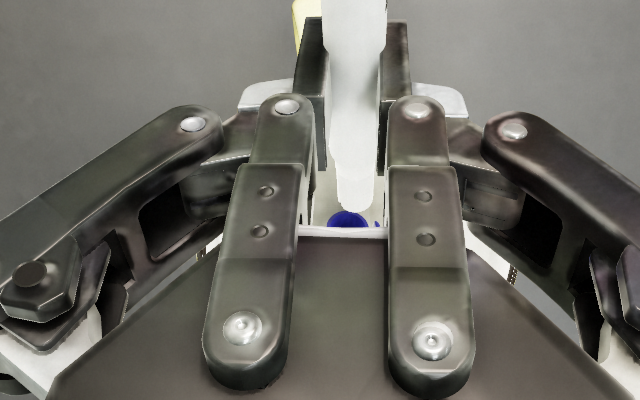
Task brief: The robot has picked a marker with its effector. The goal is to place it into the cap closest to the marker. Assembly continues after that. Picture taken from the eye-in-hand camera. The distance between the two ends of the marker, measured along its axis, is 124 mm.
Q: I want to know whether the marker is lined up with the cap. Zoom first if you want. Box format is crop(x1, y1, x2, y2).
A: crop(290, 80, 480, 270)
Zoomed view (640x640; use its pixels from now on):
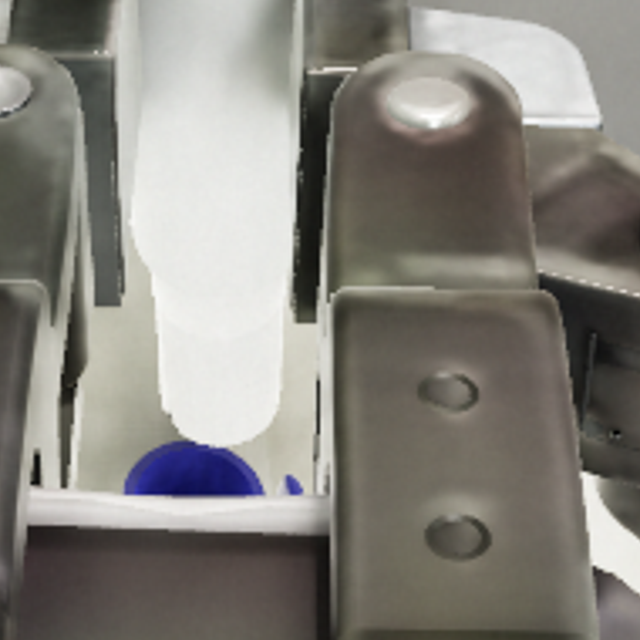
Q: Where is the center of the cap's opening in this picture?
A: (195, 502)
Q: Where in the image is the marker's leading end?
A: (220, 394)
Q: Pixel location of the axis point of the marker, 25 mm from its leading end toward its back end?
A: (219, 255)
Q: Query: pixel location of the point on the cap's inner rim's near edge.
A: (181, 556)
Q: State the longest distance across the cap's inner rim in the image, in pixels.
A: 123
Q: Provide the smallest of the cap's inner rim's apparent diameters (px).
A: 107
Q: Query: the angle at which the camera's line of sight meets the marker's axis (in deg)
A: 30
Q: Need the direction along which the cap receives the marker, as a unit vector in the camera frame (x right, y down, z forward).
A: [-0.09, 0.51, 0.86]
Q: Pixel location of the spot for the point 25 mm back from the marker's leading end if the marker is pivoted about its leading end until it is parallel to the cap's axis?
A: (257, 253)
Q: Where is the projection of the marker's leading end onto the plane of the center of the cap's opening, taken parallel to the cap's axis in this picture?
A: (195, 487)
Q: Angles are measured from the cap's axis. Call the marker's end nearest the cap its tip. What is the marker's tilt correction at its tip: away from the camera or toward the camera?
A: The tip needs 3° toward the camera.
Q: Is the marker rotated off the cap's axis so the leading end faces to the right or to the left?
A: right
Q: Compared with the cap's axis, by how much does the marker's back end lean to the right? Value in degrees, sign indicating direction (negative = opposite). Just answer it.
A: -8
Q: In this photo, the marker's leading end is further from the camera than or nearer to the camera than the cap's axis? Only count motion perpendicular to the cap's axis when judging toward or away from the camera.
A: further
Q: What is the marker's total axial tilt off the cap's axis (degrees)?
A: 8
